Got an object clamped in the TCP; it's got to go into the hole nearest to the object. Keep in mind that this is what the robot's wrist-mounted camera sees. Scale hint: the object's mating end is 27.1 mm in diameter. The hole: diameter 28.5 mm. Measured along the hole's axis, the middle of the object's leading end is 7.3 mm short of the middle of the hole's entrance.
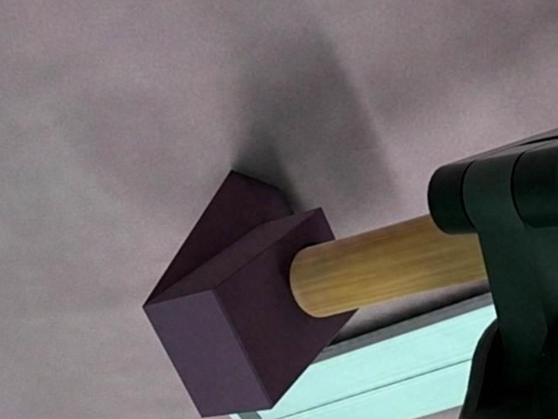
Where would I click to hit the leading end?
(312, 282)

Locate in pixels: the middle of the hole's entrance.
(317, 276)

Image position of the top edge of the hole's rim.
(309, 242)

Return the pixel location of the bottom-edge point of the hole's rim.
(325, 310)

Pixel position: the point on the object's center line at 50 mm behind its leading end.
(420, 254)

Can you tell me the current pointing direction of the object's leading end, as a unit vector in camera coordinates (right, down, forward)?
[-0.83, 0.25, 0.50]

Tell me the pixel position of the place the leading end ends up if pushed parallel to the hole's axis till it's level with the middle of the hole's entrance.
(297, 286)

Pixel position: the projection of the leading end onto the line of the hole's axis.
(331, 272)

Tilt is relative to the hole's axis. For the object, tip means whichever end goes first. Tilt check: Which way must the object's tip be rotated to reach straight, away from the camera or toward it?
The tip must be rotated 3° toward the camera.

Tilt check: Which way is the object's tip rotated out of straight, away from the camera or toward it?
The tip is rotated 3° away from the camera.

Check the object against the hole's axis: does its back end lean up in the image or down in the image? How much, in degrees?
up, 1 degree

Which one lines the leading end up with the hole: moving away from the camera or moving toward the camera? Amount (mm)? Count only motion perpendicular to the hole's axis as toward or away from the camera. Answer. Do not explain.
away, 13.8 mm

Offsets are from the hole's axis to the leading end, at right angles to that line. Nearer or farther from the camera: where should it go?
farther
